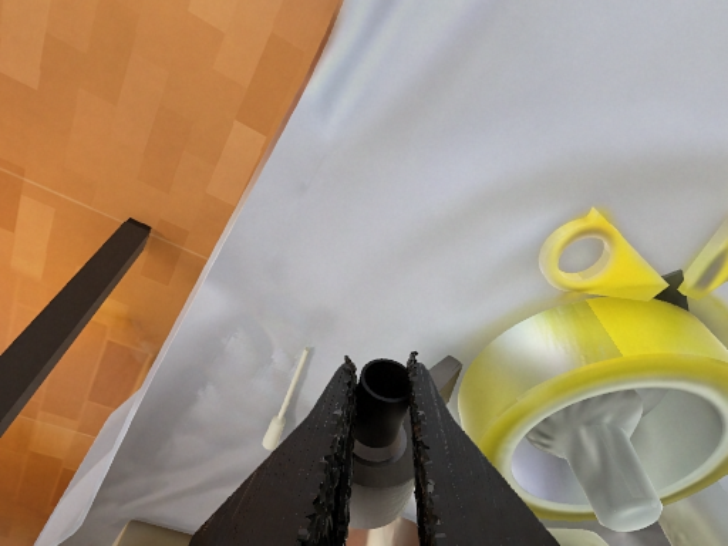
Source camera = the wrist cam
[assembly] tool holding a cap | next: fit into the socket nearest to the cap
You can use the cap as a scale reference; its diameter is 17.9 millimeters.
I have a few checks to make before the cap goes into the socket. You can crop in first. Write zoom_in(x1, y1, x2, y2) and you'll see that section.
zoom_in(300, 350, 460, 510)
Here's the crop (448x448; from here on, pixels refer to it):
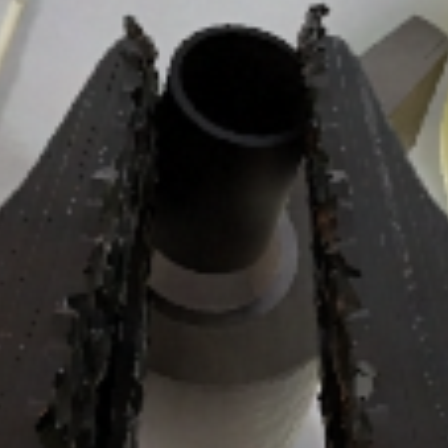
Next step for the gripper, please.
Move the cap 2 mm toward the viewer. Then push it straight in.
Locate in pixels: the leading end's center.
(204, 216)
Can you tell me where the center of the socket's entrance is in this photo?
(204, 238)
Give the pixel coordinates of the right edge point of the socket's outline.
(281, 261)
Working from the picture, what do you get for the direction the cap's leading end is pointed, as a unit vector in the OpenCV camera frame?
[-0.18, 0.81, 0.56]
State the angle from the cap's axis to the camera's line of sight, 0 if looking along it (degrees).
38 degrees
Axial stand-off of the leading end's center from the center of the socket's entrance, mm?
2 mm
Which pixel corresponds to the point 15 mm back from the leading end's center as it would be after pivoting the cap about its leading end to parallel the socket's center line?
(224, 138)
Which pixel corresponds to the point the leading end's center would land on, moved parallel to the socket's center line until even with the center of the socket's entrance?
(202, 224)
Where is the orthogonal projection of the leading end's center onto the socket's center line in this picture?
(206, 229)
